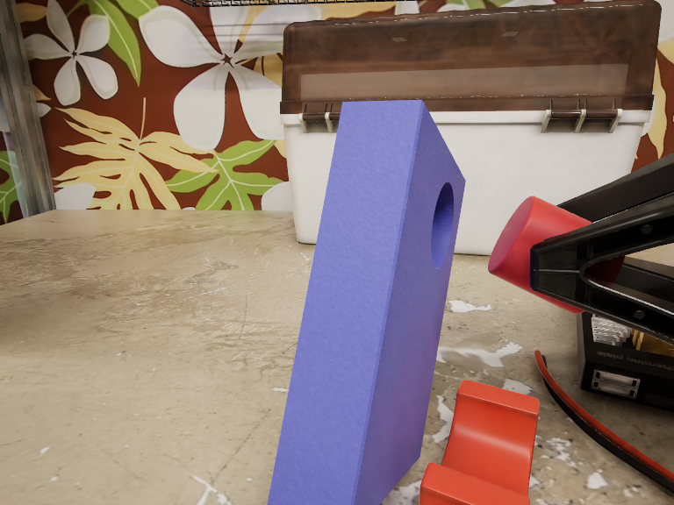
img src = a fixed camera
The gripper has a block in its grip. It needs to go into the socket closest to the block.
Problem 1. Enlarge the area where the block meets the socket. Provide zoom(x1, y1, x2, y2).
zoom(400, 70, 660, 330)
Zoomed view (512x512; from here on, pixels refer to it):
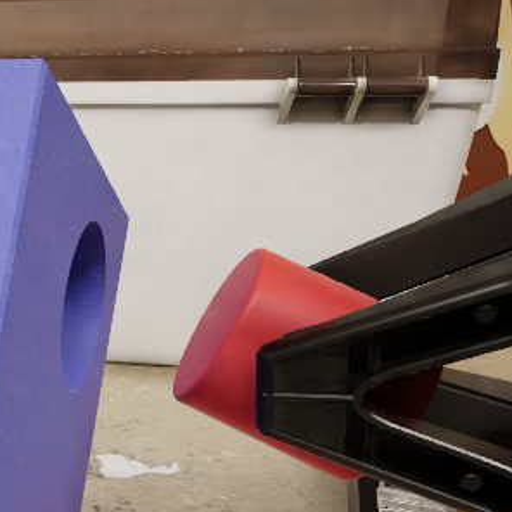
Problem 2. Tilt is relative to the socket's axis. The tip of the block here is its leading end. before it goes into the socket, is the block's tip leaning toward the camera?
yes
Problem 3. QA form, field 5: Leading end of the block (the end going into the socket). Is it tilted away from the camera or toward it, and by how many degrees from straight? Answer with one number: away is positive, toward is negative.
-16.0°
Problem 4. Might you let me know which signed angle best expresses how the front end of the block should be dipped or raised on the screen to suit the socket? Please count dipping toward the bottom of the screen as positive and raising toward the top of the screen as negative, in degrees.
+20.0°
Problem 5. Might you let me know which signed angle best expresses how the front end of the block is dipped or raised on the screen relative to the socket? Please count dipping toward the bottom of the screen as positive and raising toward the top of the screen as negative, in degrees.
-20.0°
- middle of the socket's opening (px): (84, 307)
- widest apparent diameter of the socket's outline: 172 px
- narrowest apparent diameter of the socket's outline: 39 px
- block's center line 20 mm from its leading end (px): (325, 376)
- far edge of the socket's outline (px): (102, 309)
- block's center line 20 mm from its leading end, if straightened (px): (346, 337)
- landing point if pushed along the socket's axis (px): (84, 309)
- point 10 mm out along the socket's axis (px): (140, 313)
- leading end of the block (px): (214, 323)
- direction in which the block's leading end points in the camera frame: [-0.88, -0.45, 0.14]
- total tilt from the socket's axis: 25.4°
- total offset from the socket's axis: 1 mm
